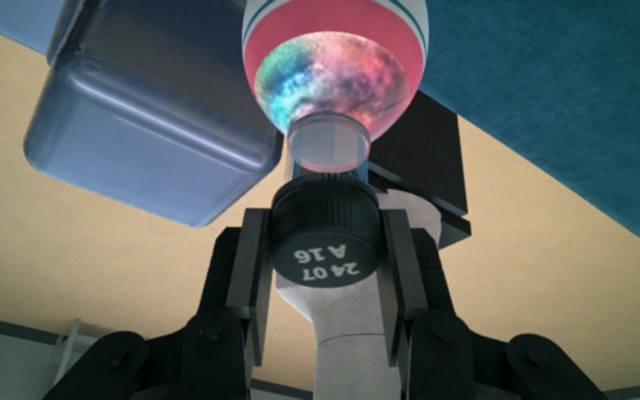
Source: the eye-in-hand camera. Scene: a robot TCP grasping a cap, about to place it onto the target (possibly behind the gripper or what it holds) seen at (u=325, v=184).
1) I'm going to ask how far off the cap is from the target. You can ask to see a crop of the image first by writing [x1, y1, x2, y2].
[230, 80, 420, 270]
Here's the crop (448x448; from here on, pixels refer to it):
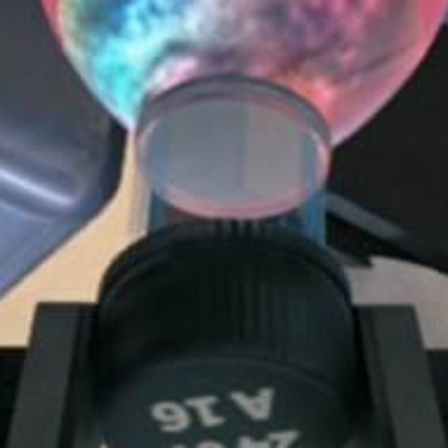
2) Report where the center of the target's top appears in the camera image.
x=226, y=246
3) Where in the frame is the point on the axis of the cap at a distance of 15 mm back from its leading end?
x=225, y=404
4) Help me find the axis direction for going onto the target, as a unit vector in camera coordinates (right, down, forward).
[0.06, -0.84, 0.54]
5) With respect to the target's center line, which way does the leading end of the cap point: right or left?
left
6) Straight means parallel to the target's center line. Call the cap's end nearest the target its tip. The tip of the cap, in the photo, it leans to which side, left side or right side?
left
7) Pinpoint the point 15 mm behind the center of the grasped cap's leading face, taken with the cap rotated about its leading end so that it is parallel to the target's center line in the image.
x=217, y=411
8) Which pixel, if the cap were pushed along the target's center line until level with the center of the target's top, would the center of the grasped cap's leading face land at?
x=229, y=231
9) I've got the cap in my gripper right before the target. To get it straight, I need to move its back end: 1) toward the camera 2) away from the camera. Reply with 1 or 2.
2
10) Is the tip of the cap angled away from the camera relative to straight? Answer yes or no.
yes
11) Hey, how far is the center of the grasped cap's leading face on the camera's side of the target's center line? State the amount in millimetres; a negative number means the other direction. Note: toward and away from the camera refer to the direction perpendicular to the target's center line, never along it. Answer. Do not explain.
3.3
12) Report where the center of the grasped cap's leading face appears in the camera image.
x=224, y=301
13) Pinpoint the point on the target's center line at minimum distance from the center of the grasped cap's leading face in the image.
x=221, y=315
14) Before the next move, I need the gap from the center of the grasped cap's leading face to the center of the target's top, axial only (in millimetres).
10.5 mm
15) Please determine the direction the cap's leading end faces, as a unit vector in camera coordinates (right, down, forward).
[0.00, -0.78, 0.63]
